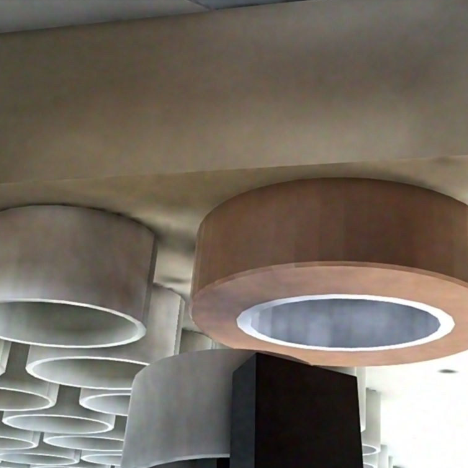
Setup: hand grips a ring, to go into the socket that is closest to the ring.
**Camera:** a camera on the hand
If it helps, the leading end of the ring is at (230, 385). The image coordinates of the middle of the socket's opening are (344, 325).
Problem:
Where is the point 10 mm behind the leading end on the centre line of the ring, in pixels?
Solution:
(226, 439)
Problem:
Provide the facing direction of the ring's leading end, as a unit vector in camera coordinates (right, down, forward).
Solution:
[-0.01, -0.80, 0.61]
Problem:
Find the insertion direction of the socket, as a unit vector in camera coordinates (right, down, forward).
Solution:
[0.04, -0.90, 0.43]
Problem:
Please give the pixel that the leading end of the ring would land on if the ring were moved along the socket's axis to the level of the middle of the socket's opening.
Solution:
(235, 318)
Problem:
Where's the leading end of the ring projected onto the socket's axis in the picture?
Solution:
(342, 392)
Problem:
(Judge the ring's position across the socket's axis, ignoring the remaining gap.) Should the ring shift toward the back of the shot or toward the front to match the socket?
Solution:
Toward the back
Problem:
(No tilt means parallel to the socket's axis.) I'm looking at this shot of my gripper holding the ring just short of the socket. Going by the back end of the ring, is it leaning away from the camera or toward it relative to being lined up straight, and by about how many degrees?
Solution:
Toward the camera, 12°
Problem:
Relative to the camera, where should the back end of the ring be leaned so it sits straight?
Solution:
Away from the camera
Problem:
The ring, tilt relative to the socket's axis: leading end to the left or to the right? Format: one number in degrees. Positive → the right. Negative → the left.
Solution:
-2
